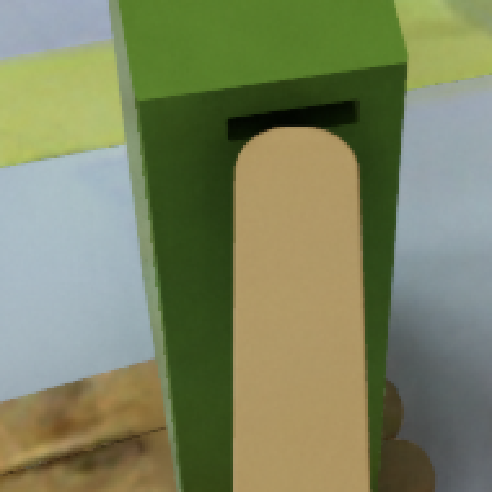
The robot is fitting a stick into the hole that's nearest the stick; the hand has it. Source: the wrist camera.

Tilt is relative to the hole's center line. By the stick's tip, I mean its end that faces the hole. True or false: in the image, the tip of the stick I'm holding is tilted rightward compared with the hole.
True
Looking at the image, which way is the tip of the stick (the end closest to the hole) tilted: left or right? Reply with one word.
right
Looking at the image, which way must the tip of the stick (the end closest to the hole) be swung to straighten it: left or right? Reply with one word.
left
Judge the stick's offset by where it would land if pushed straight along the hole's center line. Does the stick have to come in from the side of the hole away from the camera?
No
